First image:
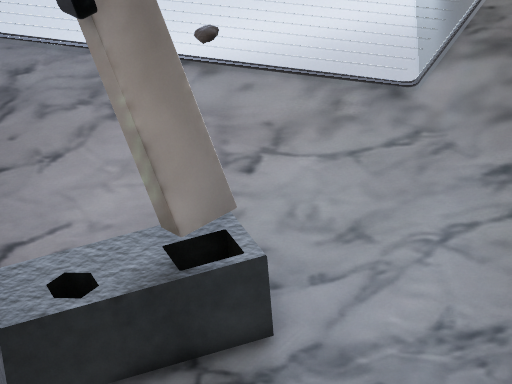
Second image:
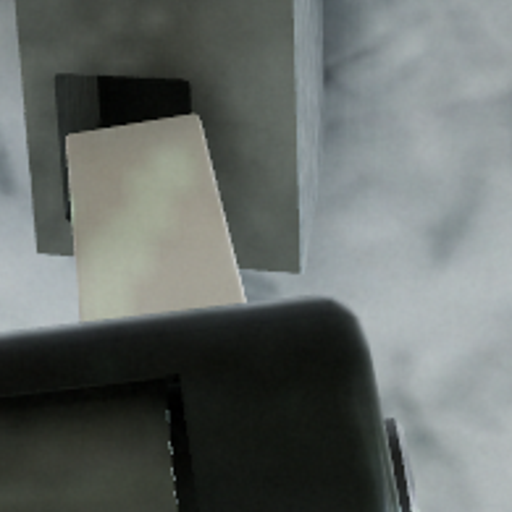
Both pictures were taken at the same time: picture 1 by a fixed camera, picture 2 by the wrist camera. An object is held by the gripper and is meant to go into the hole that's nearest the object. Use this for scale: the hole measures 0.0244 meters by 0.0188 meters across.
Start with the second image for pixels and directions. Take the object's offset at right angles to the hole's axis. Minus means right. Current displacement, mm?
-4.6 mm

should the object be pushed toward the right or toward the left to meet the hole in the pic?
toward the left

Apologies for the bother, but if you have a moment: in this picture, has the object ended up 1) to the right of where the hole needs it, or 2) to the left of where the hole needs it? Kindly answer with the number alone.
1

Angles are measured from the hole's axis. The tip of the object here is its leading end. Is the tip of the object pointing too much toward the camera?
No

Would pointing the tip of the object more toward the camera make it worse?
No

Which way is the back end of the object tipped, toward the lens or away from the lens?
Toward the lens

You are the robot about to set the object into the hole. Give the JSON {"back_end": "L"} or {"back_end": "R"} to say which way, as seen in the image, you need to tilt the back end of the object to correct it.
{"back_end": "L"}

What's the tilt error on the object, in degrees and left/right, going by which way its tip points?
9° left

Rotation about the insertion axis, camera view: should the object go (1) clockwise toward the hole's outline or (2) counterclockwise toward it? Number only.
1
